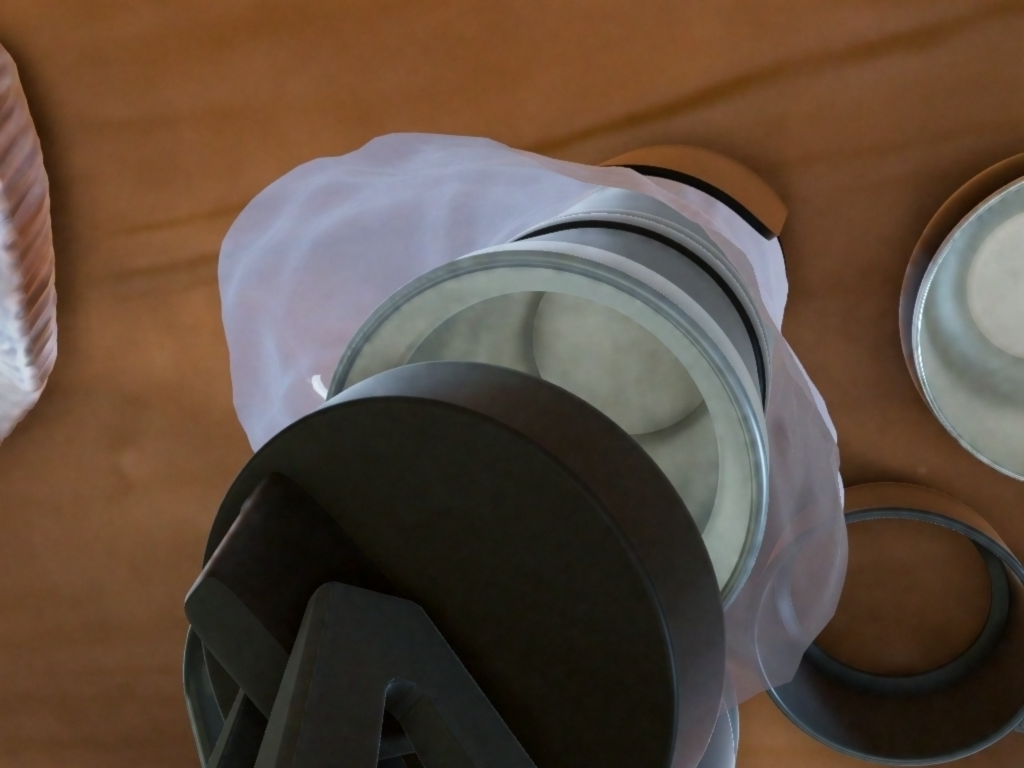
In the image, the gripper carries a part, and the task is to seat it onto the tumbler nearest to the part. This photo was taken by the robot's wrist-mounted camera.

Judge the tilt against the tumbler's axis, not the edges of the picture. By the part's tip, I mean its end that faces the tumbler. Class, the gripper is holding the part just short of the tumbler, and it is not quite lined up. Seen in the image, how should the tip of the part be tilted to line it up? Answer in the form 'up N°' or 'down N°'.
up 6°
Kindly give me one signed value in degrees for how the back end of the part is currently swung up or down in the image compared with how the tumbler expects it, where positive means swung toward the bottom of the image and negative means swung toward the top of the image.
-6°
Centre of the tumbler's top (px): [530, 480]
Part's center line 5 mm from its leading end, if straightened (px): [460, 632]
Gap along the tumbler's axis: 13.3 mm
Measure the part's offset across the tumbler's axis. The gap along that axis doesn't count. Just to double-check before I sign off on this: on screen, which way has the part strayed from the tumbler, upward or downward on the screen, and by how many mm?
Downward, 16.1 mm
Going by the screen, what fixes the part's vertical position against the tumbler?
Bring it higher
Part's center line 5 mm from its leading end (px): [455, 627]
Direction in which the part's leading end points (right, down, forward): [0.40, -0.16, 0.90]
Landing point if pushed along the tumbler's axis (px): [497, 573]
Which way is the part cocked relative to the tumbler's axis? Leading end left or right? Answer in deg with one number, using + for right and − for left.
8
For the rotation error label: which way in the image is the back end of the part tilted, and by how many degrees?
Left, 8°
